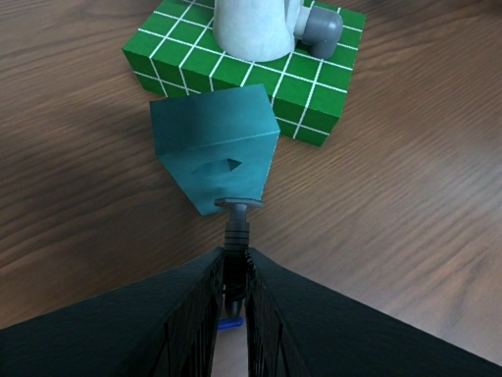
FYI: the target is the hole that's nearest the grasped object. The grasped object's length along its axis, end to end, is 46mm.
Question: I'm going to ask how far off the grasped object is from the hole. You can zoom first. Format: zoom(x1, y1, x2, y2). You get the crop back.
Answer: zoom(90, 147, 320, 377)
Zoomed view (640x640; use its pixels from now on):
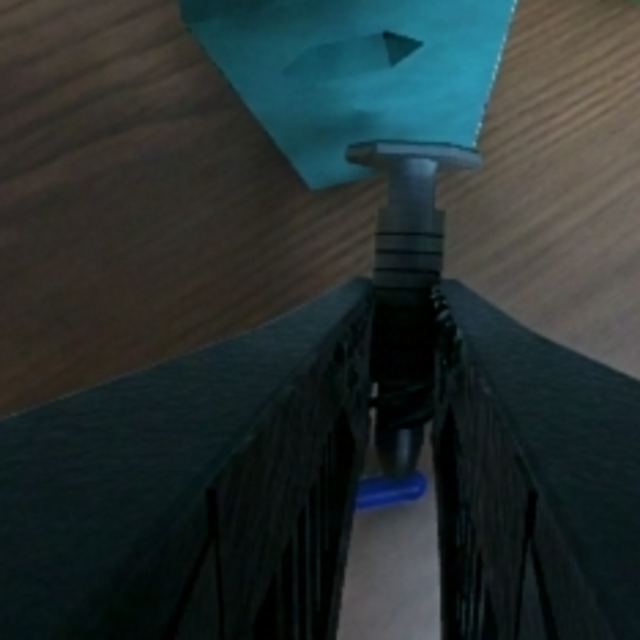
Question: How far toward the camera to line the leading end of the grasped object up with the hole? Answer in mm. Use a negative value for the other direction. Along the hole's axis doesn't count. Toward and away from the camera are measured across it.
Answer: +0.5
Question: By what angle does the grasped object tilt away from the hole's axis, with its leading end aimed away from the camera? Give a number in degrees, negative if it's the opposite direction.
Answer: -5
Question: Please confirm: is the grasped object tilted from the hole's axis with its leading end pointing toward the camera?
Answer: Yes
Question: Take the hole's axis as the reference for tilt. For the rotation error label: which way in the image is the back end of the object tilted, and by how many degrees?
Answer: Left, 16°
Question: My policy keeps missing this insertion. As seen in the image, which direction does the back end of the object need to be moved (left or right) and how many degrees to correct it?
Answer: Right, 16 degrees
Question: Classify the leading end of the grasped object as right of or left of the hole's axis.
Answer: Right
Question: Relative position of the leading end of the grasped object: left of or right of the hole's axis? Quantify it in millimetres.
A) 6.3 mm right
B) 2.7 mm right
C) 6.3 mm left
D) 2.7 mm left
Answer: A
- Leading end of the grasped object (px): (414, 147)
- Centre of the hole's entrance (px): (353, 58)
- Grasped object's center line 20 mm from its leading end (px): (407, 277)
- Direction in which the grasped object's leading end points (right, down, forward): [0.03, -0.96, 0.27]
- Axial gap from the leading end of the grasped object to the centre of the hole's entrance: 17.6 mm
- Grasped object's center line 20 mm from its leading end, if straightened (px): (445, 272)
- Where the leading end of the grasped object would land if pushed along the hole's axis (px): (390, 51)
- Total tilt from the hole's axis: 17 deg
